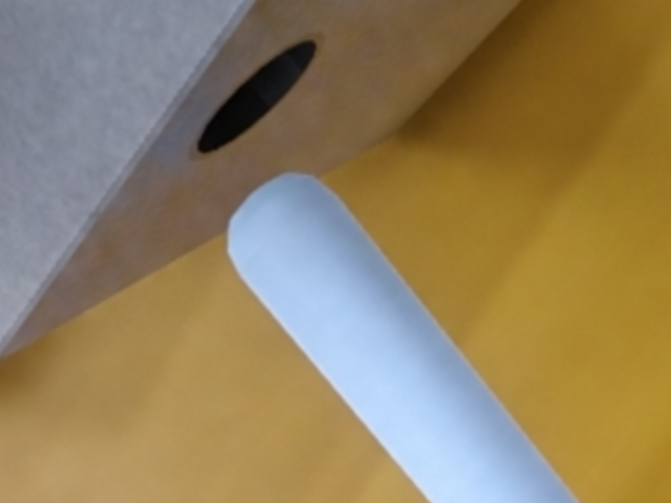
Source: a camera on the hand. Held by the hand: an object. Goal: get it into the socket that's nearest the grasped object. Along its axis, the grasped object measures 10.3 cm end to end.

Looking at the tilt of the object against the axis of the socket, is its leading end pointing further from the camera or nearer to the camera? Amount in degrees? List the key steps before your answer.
Leading end at (255, 194)
30 mm back along its center line: (437, 417)
If it were straight, that would be at (442, 412)
The difference has a component of 1.8 px nearer to the camera
At about 1.04 px/mm, that's 1.8 / 1.04 = 1.7 mm
Its tail end leans asin(1.7 / 30) = 3° that way, so its leading end points further from the camera
=> Further, 3°
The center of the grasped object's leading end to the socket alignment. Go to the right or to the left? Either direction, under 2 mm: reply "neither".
Right
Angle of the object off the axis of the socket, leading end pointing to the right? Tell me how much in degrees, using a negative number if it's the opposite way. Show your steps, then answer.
Leading end at (255, 194)
30 mm back along its center line: (437, 417)
If it were straight, that would be at (442, 412)
The difference has a component of 6.7 px to the left
At about 8.65 px/mm, that's 6.7 / 8.65 = 0.8 mm
Its tail end leans asin(0.8 / 30) = 2° that way, so its leading end points to the right
=> 2
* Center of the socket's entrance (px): (257, 98)
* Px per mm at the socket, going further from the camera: 2.4
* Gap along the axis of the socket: 6.5 mm
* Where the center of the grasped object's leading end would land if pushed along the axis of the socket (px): (210, 141)
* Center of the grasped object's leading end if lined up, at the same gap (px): (301, 152)
